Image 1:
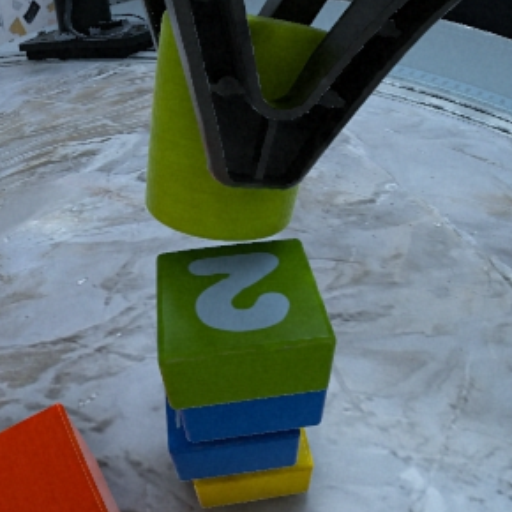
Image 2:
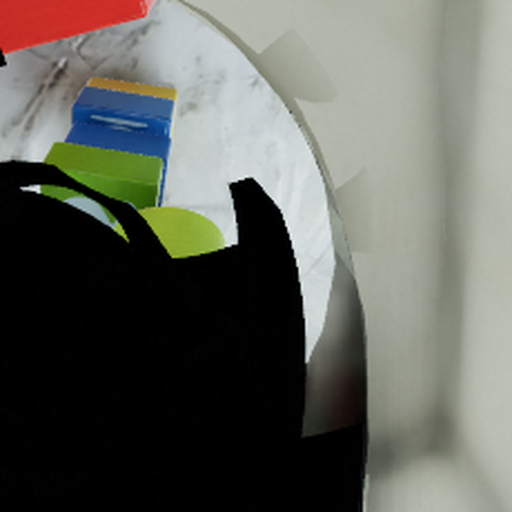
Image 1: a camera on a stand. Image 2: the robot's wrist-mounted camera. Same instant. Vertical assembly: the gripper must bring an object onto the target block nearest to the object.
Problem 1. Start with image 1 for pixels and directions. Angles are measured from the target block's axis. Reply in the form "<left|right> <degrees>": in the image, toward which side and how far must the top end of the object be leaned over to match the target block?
left 11
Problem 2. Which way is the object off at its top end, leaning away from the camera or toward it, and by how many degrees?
Away from the camera, 7°
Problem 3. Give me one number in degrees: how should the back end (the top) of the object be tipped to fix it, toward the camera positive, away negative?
+7°
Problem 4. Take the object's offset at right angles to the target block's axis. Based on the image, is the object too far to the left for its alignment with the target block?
Yes
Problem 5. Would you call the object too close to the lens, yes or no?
No
